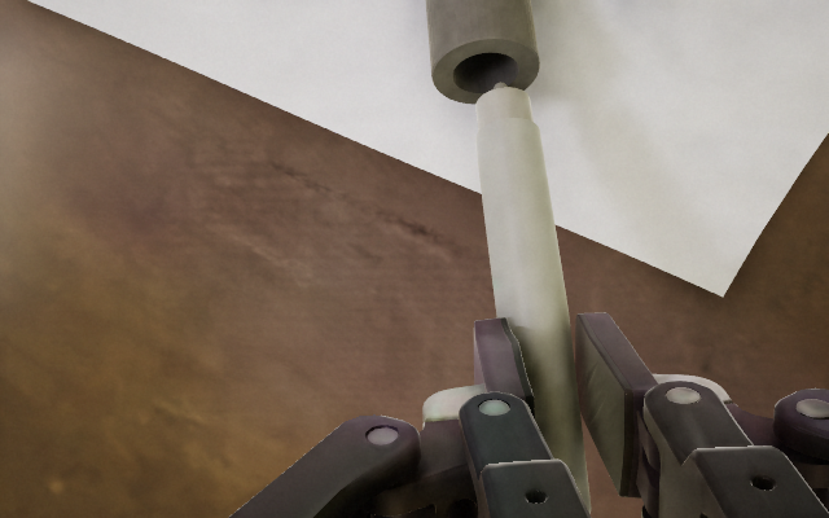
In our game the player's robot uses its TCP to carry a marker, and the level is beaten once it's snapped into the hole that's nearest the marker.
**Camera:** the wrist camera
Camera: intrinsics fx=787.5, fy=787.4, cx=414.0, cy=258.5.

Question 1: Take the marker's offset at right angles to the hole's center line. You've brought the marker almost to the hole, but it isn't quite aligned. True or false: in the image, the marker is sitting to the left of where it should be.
False
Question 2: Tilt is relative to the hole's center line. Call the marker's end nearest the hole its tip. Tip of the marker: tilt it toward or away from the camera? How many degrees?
Toward, 2°
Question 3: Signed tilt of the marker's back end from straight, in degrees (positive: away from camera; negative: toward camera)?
-2°
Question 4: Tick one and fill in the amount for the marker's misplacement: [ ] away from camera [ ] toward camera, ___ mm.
Away from camera, 3.1 mm
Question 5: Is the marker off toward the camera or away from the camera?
away from the camera
